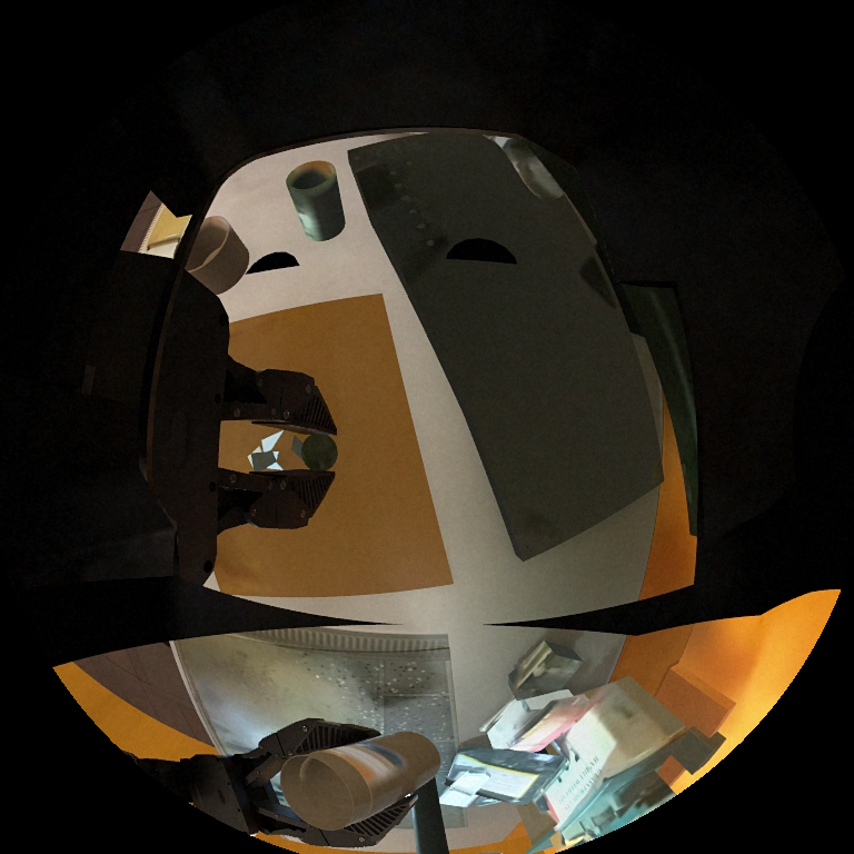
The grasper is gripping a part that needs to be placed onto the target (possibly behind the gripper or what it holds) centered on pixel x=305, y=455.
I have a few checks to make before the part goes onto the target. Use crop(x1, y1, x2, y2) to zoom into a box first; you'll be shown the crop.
crop(240, 390, 370, 520)
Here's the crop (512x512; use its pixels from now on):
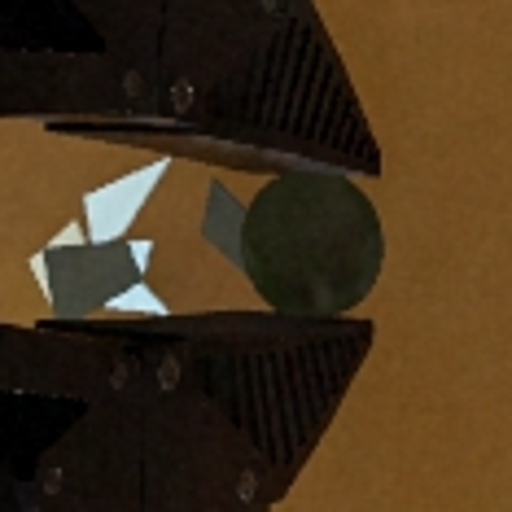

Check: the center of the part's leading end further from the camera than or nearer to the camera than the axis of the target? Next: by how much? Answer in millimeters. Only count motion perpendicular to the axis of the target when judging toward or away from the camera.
14.6 mm nearer

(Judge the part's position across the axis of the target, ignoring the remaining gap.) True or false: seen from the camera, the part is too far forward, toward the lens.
True

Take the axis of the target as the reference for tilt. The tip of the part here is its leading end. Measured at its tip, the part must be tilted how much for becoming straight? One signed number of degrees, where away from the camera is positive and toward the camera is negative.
+15°

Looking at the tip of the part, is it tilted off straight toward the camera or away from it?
Toward
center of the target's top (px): (256, 254)
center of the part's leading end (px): (320, 243)
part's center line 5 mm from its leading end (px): (306, 245)
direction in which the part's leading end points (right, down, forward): [0.16, -0.01, 0.99]
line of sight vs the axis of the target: 17 deg

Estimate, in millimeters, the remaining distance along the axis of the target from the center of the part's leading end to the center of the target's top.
Can't tell exactly from this far: about 0 to 11 mm. A closer look would settle it.
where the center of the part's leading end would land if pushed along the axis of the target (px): (330, 241)
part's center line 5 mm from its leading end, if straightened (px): (313, 244)
